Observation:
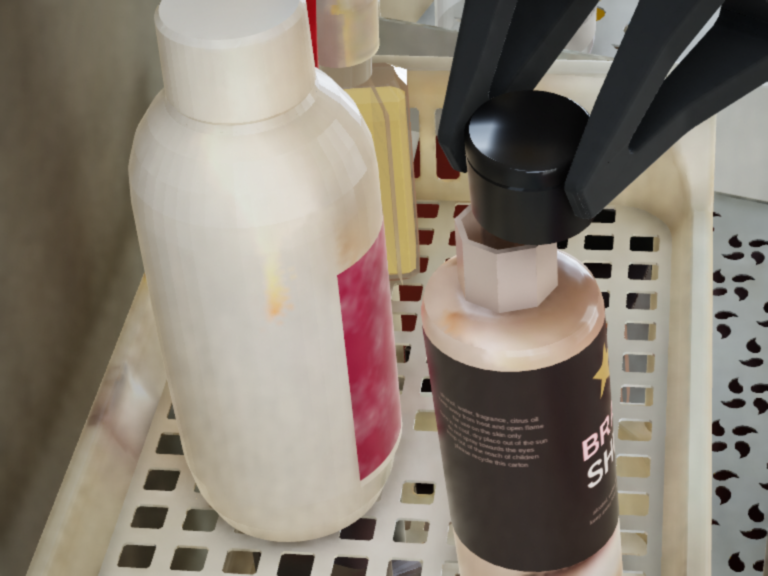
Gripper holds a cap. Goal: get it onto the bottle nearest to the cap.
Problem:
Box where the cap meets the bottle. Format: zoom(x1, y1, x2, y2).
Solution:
zoom(390, 90, 690, 390)
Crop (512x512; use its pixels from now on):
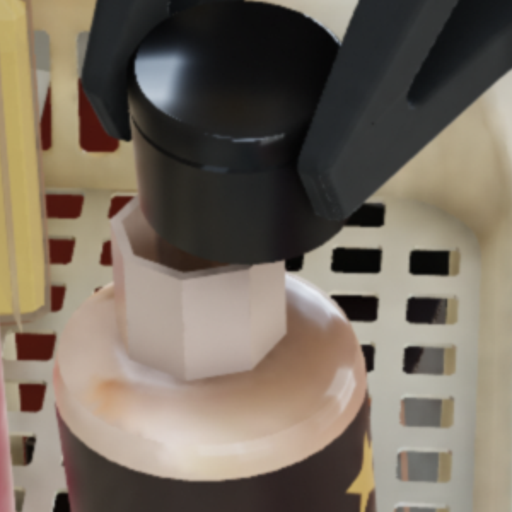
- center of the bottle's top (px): (196, 226)
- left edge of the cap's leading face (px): (137, 192)
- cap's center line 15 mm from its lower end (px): (247, 94)
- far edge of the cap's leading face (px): (244, 119)
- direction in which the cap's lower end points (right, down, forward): [0.05, 0.72, 0.70]
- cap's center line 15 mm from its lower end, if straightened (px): (244, 87)
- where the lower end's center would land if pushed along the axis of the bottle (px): (248, 247)
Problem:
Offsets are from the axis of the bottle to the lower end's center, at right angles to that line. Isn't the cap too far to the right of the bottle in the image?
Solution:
Yes
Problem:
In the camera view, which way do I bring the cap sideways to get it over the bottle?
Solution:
To the left
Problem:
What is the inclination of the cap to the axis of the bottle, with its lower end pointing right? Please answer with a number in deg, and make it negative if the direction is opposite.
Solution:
-1
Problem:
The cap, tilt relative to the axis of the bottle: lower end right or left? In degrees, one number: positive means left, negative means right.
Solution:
1
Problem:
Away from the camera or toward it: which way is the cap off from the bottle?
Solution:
toward
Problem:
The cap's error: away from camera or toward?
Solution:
Toward the camera.
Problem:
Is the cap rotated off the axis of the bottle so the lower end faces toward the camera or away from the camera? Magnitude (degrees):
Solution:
away, 6°
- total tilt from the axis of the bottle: 6°
